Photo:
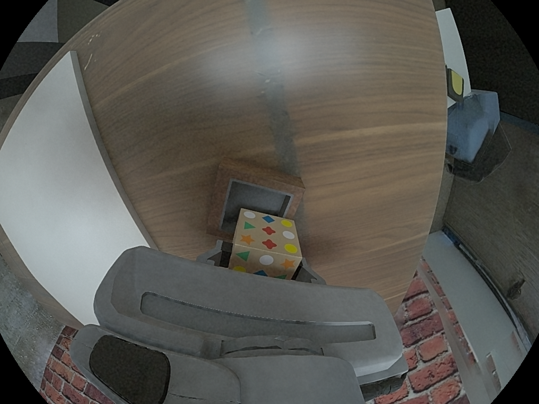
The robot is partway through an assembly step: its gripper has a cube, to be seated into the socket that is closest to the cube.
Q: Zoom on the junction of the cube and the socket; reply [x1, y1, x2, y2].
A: [180, 130, 340, 290]
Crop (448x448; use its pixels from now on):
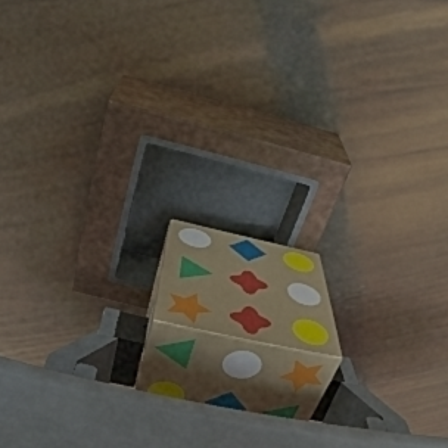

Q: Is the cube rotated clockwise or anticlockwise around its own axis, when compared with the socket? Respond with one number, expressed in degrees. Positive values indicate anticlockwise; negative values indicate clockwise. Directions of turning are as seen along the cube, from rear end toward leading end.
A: 1

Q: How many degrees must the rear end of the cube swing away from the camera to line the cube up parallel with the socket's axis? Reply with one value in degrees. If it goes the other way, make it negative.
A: 1

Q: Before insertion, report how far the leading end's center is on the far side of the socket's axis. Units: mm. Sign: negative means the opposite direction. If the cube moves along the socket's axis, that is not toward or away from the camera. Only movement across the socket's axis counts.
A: 26
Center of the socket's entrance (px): x=207, y=234
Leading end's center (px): x=226, y=295
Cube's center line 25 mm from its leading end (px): x=225, y=340
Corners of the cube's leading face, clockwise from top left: x=170, y=217, x=320, y=253, x=273, y=359, x=141, y=332
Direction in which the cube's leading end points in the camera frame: [-0.03, -0.47, 0.88]
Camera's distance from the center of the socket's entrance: 20.1 cm
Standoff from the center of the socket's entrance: 2 mm
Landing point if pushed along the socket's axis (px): x=226, y=292
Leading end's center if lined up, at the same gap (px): x=207, y=237
